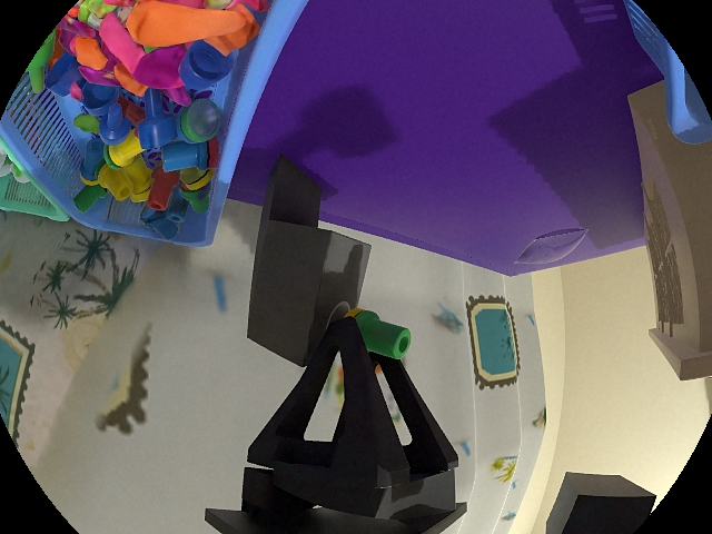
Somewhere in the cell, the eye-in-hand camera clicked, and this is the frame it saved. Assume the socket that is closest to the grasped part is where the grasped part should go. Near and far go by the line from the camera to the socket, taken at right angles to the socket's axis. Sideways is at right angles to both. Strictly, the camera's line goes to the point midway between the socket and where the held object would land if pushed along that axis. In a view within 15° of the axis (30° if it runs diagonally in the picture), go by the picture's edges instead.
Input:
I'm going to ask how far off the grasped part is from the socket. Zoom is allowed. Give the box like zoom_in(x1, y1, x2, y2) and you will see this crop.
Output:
zoom_in(290, 240, 450, 400)
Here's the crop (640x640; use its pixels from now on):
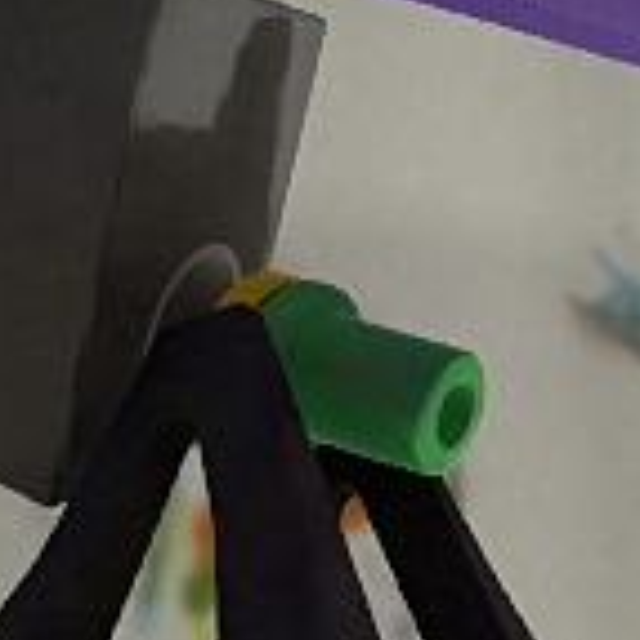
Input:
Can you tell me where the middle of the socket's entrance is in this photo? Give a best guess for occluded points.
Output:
(194, 332)
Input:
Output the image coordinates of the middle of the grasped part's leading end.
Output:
(252, 352)
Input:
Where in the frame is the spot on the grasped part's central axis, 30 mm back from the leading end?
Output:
(446, 412)
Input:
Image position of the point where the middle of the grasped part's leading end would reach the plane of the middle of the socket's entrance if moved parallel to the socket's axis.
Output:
(176, 325)
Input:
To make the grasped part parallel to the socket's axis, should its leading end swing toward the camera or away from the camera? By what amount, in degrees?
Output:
Toward, 16 deg
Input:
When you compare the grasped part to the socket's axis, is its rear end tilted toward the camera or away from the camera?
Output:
Toward
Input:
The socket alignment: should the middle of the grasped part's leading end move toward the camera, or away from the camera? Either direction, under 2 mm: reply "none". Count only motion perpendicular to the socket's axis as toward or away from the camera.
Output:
Away
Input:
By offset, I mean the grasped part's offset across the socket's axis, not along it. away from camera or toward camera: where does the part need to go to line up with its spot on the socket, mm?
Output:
away from camera, 6.0 mm
